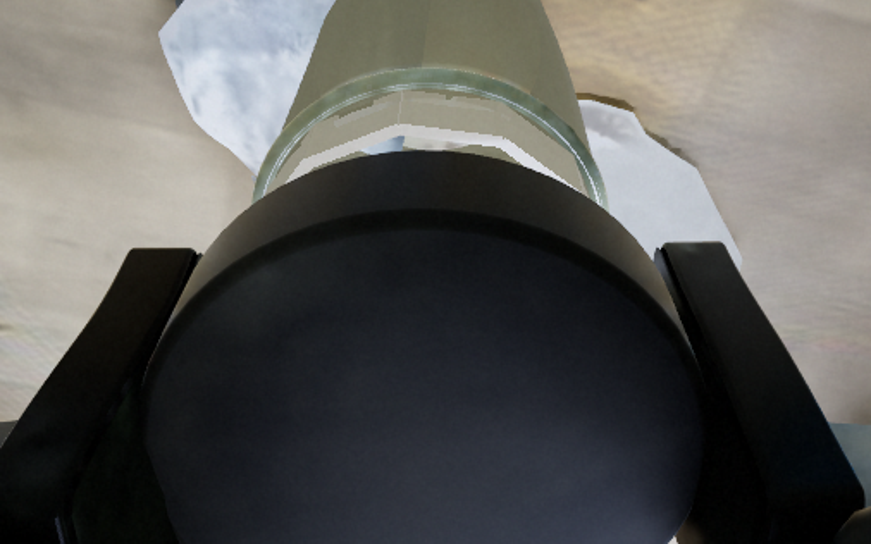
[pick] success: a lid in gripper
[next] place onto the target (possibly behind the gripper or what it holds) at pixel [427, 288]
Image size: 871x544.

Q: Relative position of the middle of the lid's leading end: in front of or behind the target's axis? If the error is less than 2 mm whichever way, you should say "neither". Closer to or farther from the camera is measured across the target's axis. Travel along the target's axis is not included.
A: in front

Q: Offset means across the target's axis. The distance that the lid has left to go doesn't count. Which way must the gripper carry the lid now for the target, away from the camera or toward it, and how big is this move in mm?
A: Away from the camera, 3.3 mm.

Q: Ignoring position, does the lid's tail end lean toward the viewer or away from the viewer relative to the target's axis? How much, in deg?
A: toward, 6°

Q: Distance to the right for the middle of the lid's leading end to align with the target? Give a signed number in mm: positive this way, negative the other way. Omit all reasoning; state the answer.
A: -0.6

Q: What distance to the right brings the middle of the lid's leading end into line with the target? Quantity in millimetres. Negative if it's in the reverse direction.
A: -0.6
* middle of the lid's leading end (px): (427, 380)
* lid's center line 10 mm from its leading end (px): (426, 446)
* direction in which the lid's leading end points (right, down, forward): [0.00, -0.49, 0.87]
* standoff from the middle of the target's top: 20.0 mm
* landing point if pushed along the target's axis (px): (433, 266)
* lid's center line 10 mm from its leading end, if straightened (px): (424, 454)
